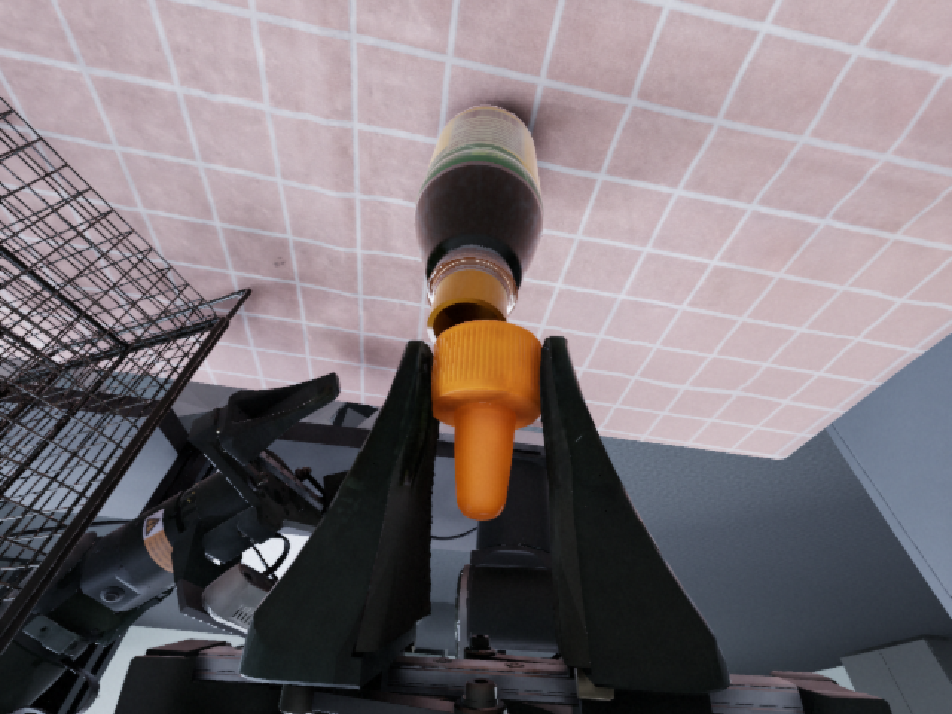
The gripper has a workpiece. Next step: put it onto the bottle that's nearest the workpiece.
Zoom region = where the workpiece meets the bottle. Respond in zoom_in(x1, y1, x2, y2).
zoom_in(340, 180, 720, 560)
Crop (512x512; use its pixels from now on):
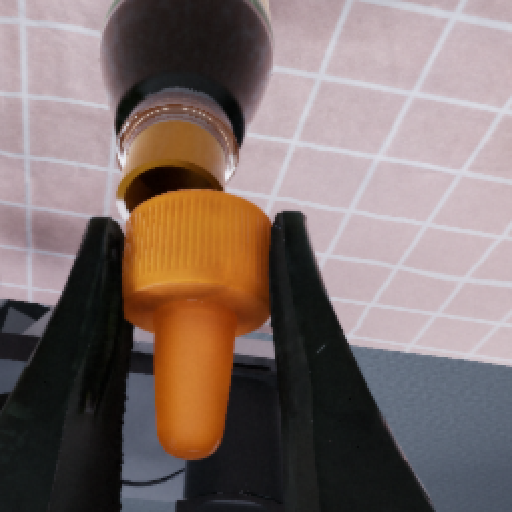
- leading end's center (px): [199, 230]
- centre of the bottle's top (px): [171, 203]
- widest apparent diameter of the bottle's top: 110 px
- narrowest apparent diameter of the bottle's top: 82 px
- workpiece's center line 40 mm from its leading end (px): [192, 423]
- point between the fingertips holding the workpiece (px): [198, 235]
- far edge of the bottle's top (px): [169, 242]
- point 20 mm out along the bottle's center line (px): [164, 267]
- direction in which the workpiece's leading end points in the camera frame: [0.04, -0.86, 0.51]
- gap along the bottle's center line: 11 mm
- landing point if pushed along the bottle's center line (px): [200, 197]

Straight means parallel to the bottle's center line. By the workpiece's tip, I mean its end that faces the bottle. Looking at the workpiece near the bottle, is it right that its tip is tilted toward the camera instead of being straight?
Yes

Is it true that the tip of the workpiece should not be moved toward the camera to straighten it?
Yes

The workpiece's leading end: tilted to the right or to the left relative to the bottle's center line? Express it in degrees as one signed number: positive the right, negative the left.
-1.3

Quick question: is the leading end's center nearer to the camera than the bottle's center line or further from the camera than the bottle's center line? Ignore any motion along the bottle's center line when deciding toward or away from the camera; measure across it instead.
nearer
